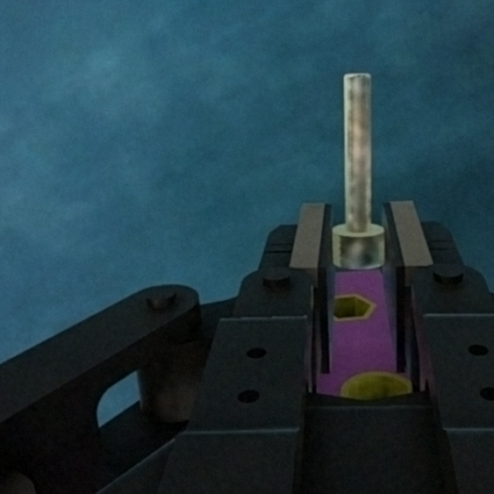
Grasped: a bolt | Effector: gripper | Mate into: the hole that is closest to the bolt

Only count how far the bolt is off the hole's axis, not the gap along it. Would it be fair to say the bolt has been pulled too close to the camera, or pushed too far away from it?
pushed
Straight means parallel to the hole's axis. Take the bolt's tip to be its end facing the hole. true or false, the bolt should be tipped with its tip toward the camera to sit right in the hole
false
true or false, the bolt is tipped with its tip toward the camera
true
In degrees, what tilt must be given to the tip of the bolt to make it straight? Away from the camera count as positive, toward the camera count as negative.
+6.5°
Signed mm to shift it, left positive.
-4.6 mm
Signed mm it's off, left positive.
4.6 mm
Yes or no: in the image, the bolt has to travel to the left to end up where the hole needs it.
No
